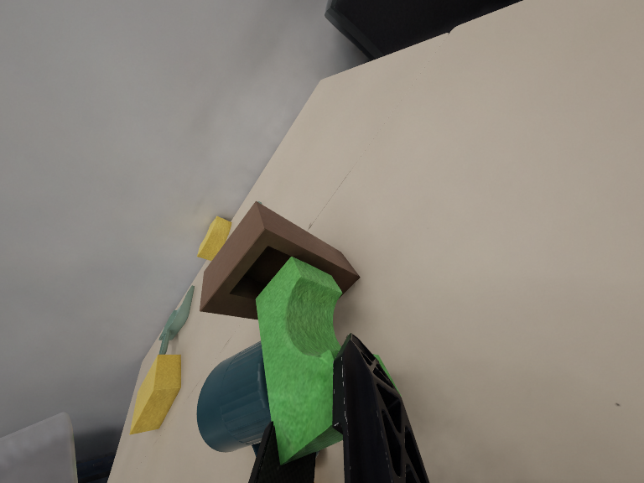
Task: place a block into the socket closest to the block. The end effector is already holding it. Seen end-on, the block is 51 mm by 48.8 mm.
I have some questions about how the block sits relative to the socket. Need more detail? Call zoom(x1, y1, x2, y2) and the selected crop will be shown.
zoom(140, 170, 400, 430)
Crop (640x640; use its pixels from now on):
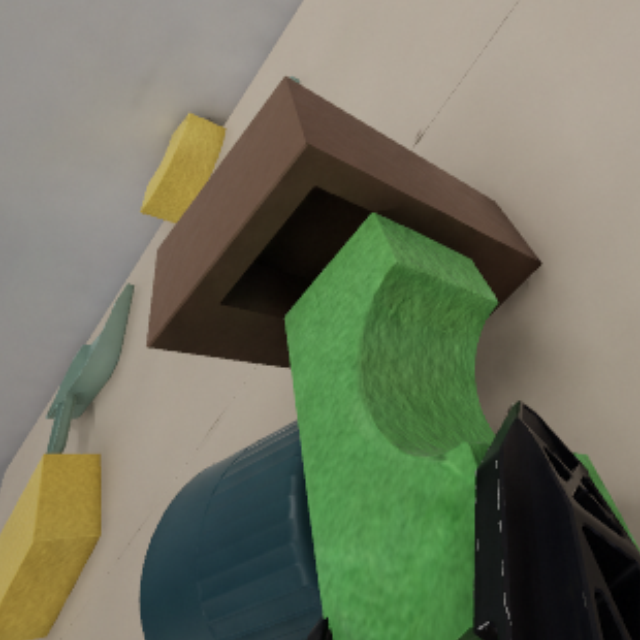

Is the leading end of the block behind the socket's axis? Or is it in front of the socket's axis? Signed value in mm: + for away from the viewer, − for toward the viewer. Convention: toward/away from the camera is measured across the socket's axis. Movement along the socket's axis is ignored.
13

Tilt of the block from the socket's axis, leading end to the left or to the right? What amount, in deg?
0.9° right

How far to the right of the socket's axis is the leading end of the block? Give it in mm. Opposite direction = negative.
15
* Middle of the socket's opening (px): (331, 268)
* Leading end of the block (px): (383, 284)
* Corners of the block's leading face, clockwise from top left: (373, 209), (471, 256), (390, 342), (283, 315)
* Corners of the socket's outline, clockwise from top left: (314, 185), (430, 237), (344, 331), (218, 304)
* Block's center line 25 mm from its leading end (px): (403, 340)
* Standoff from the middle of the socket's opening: 4 mm
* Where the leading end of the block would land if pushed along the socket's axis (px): (380, 276)
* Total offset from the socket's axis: 20 mm
